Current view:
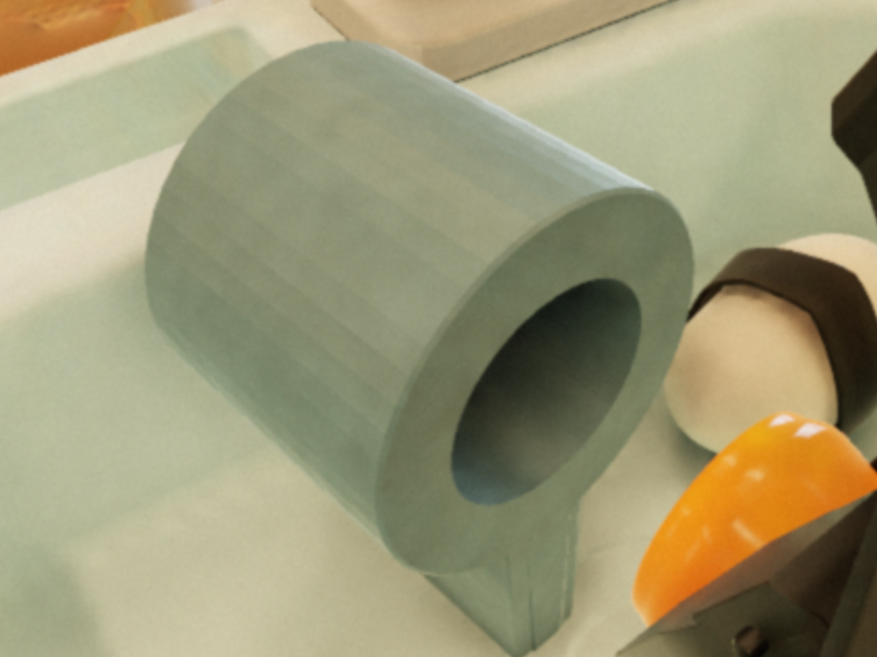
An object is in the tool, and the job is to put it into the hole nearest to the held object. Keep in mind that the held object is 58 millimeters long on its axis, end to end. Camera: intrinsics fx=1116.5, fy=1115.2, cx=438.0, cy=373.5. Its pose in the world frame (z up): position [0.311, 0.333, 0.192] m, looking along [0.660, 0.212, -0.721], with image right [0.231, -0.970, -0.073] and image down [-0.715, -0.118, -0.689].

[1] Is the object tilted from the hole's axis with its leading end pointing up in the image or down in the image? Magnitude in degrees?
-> Up, 2°

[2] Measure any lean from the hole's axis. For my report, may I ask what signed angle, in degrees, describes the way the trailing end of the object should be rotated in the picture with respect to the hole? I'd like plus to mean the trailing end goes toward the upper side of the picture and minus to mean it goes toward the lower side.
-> +2°

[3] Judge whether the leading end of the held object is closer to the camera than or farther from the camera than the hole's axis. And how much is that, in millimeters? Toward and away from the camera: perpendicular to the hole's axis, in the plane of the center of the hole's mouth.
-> Farther, 1.5 mm

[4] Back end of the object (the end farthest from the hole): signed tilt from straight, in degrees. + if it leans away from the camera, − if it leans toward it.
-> 3°

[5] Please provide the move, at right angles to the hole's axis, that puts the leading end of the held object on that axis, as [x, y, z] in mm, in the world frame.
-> [-0.8, 0.5, 1.2]

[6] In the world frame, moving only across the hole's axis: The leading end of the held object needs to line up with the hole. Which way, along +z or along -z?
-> +z

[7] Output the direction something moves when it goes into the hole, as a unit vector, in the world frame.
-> [0.57, 0.82, 0.00]
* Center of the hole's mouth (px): (551, 395)
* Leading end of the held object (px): (709, 507)
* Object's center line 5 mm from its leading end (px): (743, 533)
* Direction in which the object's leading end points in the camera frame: [-0.67, -0.55, 0.51]

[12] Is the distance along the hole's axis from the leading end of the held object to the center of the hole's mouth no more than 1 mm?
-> No
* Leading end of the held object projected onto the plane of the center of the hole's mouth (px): (555, 398)
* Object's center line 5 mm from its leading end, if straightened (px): (743, 531)
